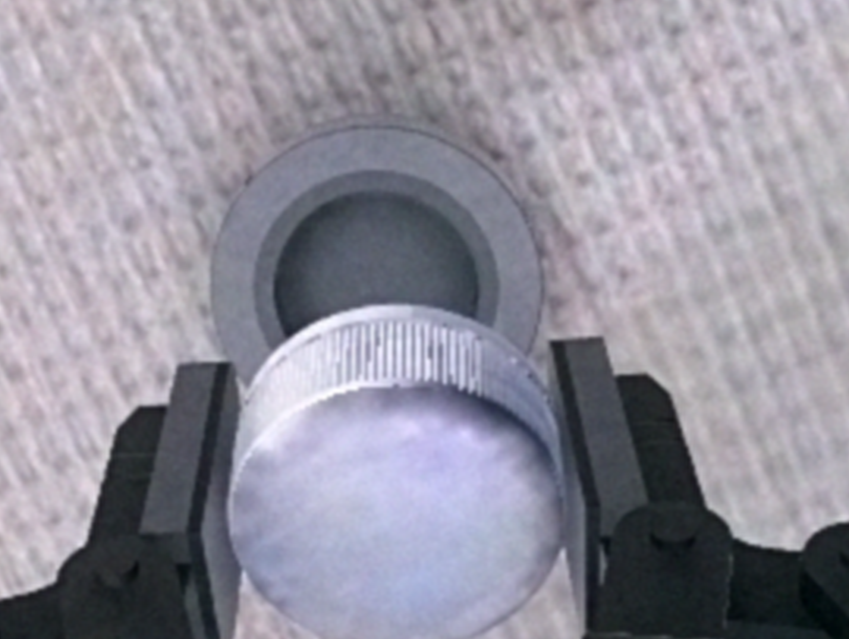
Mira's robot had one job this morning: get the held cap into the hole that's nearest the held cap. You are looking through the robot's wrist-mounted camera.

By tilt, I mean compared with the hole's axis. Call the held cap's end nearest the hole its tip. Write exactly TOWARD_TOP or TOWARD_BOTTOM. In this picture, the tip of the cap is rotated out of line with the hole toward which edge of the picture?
TOWARD_TOP
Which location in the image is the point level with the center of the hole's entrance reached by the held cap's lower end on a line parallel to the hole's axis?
x=406, y=231
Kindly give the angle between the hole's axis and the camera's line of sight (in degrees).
15
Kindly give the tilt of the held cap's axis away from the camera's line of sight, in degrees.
33
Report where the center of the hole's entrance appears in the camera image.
x=375, y=291
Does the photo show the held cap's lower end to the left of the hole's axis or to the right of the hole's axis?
right
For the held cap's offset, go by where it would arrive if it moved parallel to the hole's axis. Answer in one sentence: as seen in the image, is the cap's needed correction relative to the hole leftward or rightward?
Its needed correction is leftward.
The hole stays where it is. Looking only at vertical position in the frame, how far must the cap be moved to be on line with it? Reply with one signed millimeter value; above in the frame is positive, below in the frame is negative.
-12.6 mm
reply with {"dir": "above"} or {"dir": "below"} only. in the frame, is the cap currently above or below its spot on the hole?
{"dir": "above"}
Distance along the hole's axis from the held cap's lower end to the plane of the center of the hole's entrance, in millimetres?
Hard to tell from nearly end-on: probably 96 to 129 mm. A side view would help.
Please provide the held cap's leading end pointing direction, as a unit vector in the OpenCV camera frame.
[-0.01, -0.37, 0.93]
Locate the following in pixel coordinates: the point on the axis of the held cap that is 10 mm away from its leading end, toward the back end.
x=397, y=490
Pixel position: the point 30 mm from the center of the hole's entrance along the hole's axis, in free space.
x=371, y=332
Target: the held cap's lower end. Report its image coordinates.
x=398, y=444
